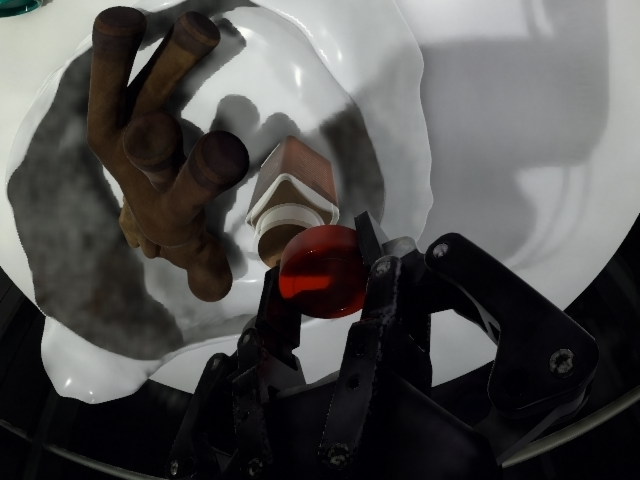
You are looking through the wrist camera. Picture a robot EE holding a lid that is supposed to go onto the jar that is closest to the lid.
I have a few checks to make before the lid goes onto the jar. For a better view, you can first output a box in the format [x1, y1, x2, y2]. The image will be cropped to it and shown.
[180, 120, 440, 380]
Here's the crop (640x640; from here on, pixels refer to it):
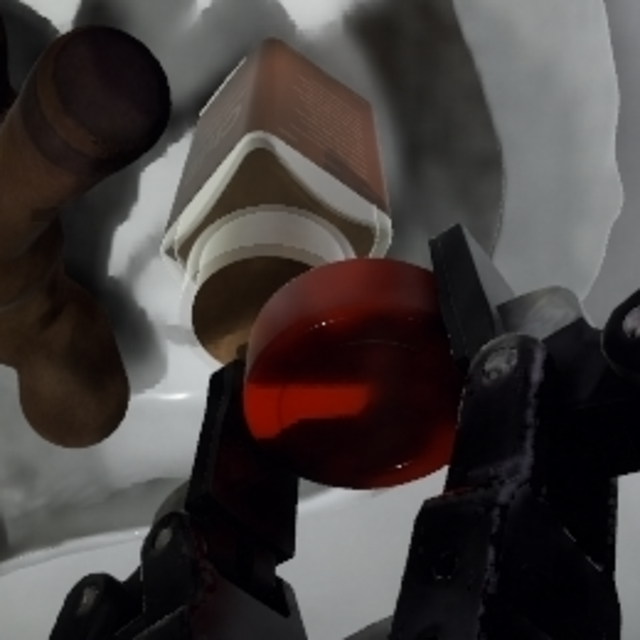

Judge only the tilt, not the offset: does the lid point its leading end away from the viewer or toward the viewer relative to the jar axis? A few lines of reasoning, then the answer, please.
If it were straight, the lid would be seen about 43° from end-on
It's seen about 40° from end-on
Its tail end leans 43 - 40 = 3° toward the viewer, so its leading end points away from the viewer
Final answer: Away

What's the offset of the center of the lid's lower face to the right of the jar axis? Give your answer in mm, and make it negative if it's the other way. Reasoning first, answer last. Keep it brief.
Leading end at [365, 356], jar at [269, 321]
Gap along the axis ≈ 14.3 mm
Pushed straight on, it lands at [361, 307]
Its miss has a component of 92.2 px to the right
Scale that way ≈ 4.92 px/mm
Offset = 92.2 / 4.92 = 18.7 mm
Final answer: +18.7

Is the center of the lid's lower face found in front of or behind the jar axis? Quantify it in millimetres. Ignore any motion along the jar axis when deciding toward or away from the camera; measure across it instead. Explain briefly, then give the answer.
Leading end at [365, 356], jar at [269, 321]
Gap along the axis ≈ 14.3 mm
Pushed straight on, it lands at [361, 307]
Its miss has a component of 13.9 px toward the viewer
Scale that way ≈ 3.78 px/mm
Offset = 13.9 / 3.78 = 3.7 mm
Final answer: In front, 3.7 mm

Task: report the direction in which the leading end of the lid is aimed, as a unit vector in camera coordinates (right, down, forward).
[-0.02, -0.57, 0.82]

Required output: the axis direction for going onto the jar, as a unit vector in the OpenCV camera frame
[-0.03, -0.62, 0.79]

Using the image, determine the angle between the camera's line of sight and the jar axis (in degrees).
40 degrees

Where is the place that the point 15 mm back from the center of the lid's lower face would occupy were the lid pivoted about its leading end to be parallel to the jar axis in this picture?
[369, 414]
